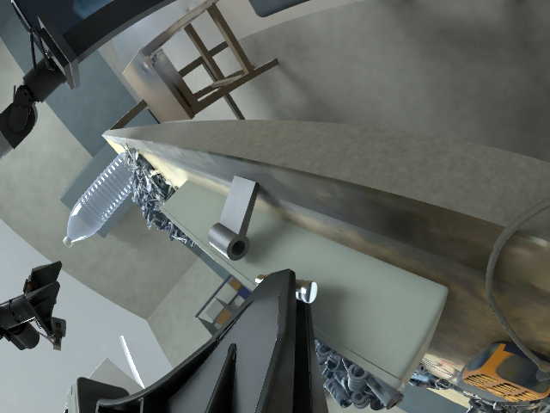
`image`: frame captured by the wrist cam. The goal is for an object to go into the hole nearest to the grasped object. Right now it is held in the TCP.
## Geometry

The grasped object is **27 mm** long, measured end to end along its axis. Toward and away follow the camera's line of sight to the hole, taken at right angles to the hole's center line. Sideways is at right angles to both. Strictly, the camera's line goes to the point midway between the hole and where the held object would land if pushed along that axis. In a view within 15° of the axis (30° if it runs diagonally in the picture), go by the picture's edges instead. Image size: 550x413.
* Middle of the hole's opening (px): (238, 248)
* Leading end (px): (259, 281)
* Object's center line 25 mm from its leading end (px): (307, 291)
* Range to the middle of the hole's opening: 13.5 cm
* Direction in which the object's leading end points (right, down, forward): [-0.78, 0.02, 0.63]
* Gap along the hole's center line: 26.8 mm
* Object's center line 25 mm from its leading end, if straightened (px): (301, 310)
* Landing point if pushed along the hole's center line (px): (226, 255)
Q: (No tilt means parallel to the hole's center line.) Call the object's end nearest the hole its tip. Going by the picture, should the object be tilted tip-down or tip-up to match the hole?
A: tip-up
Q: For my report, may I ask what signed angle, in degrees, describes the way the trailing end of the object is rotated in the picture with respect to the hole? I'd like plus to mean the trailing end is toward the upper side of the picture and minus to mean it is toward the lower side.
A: +18°
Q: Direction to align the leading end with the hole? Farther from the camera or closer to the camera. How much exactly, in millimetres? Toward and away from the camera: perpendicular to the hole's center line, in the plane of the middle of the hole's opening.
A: Farther, 4.0 mm
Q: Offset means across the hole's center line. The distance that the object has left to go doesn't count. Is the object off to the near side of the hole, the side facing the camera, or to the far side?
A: near
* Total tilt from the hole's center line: 19 degrees
